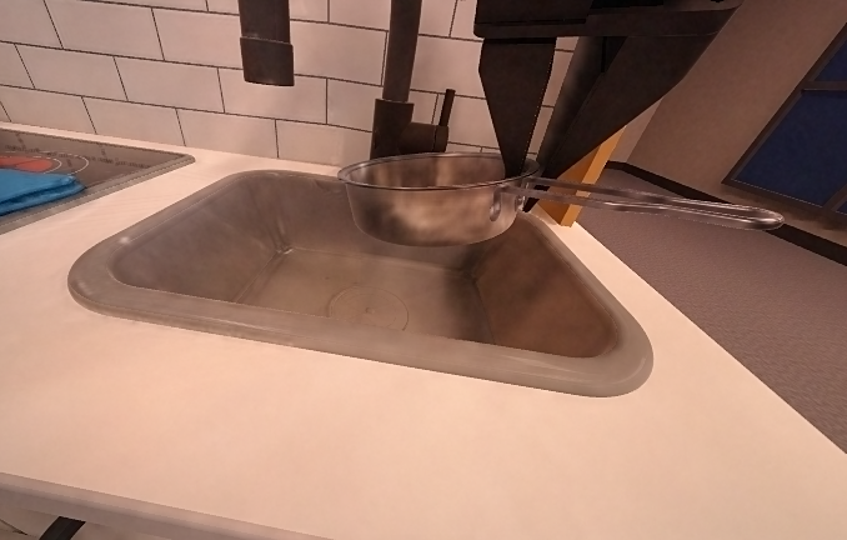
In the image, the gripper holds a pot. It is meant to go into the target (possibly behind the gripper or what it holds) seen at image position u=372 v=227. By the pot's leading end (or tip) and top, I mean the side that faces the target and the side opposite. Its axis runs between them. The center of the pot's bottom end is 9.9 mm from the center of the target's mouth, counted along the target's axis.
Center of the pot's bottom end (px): (429, 219)
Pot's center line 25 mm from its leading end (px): (431, 174)
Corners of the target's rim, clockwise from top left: (59, 274), (253, 167), (519, 204), (667, 374)
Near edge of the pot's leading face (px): (431, 249)
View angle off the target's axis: 65 deg
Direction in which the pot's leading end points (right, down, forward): [0.08, 0.88, 0.47]
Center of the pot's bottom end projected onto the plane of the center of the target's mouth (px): (426, 234)

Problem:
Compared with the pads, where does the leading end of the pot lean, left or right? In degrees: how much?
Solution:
Right, 7 deg

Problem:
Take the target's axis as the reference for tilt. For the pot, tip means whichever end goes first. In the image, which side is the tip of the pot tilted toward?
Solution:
Right

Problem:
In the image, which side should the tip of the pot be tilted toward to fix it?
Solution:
Left

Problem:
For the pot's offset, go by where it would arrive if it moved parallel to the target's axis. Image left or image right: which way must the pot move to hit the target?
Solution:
Image left

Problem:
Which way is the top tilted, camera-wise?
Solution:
Away from the camera.

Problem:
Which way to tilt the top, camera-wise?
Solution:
Toward the camera.
